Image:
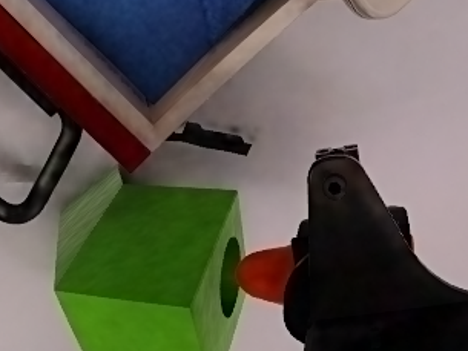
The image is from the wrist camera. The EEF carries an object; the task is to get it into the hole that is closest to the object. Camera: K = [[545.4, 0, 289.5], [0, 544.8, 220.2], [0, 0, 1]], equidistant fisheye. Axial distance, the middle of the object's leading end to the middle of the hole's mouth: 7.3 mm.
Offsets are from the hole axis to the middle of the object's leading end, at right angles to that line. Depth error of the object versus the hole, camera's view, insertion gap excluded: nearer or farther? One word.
nearer
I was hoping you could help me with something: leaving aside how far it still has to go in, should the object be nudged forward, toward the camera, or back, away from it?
back
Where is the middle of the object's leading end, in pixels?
[235, 272]
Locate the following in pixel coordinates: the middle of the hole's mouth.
[230, 277]
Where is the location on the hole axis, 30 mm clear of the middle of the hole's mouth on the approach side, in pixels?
[308, 284]
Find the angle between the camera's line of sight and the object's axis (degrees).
78
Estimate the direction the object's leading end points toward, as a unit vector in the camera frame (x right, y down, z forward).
[-0.99, -0.06, 0.12]
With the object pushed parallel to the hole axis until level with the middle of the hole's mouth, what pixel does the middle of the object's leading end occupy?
[215, 270]
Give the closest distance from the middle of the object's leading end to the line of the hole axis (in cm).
2.3
